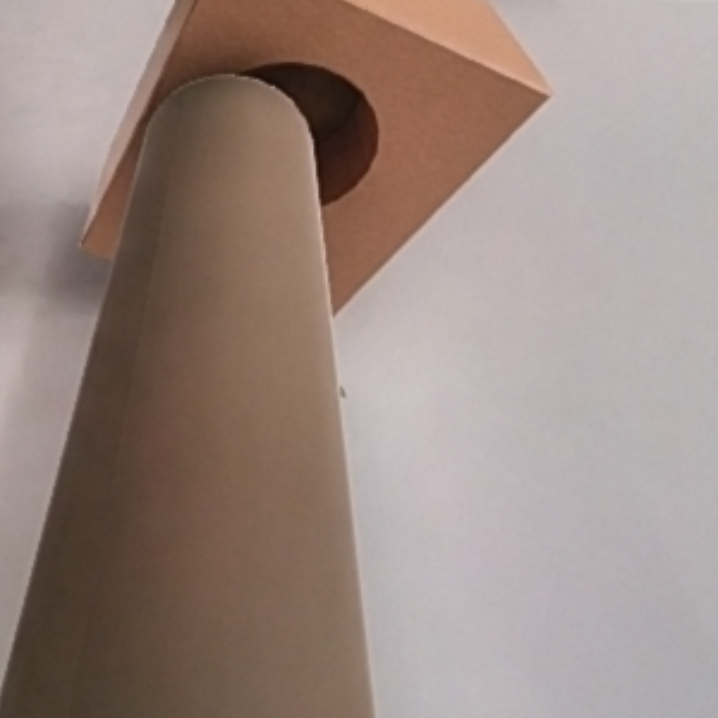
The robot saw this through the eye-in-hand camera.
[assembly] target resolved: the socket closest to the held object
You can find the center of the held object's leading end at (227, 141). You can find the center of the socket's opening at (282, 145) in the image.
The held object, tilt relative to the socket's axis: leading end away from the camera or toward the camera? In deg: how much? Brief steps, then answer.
If it were straight, the held object would be seen about 35° from end-on
It's seen about 34° from end-on
Its back end leans 35 - 34 = 1° toward the camera, so its leading end points away from the camera
So: away, 1 deg
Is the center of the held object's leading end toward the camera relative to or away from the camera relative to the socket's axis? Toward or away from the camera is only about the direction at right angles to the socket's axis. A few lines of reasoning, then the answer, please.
Leading end at (227, 141), socket at (282, 145)
Gap along the axis ≈ 0.5 mm
Pushed straight in, it lands at (227, 139)
Its miss has a component of 7.1 px toward the camera
Scale that way ≈ 5.15 px/mm
Offset = 7.1 / 5.15 = 1.4 mm
So: toward
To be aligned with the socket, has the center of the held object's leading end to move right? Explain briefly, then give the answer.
Leading end at (227, 141), socket at (282, 145)
Gap along the axis ≈ 0.5 mm
Pushed straight in, it lands at (227, 139)
Its miss has a component of 54.6 px left
Scale that way ≈ 6.33 px/mm
Offset = 54.6 / 6.33 = 8.6 mm
So: yes
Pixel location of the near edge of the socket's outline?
(284, 61)
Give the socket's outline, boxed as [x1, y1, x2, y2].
[189, 62, 379, 214]
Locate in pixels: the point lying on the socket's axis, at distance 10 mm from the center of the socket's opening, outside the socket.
(284, 185)
